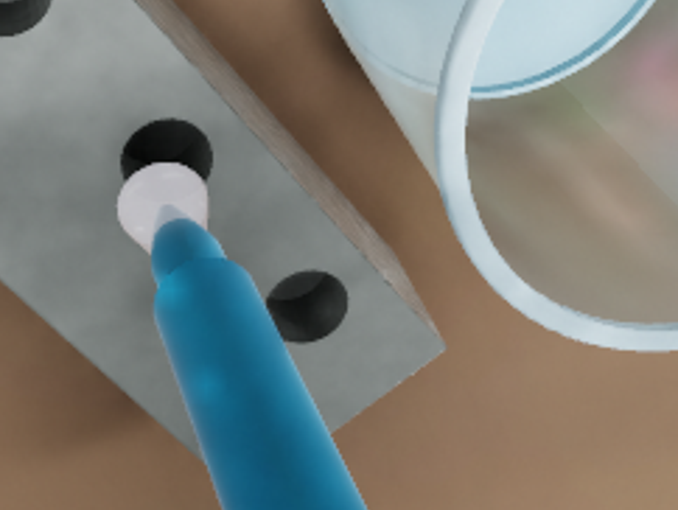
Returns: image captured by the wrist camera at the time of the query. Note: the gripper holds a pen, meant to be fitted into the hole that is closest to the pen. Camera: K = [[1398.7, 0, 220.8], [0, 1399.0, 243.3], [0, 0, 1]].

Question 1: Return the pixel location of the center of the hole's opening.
(167, 161)
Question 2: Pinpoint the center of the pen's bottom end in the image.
(160, 199)
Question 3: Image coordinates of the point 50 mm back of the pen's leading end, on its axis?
(228, 358)
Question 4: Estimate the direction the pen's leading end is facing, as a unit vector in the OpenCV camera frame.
[-0.22, -0.45, 0.87]
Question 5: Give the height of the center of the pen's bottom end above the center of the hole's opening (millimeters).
27.3 mm
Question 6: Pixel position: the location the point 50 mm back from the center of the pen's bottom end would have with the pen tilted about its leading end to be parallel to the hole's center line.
(211, 373)
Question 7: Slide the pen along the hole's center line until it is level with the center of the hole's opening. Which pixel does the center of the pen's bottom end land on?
(140, 129)
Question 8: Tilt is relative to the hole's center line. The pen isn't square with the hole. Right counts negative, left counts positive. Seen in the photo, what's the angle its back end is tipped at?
-3°
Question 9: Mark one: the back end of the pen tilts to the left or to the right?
right
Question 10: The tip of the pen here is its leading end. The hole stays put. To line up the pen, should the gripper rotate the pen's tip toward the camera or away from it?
Rotate the tip 2° toward the camera.
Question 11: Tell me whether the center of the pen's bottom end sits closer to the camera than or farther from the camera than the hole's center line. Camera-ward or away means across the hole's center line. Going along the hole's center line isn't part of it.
Closer
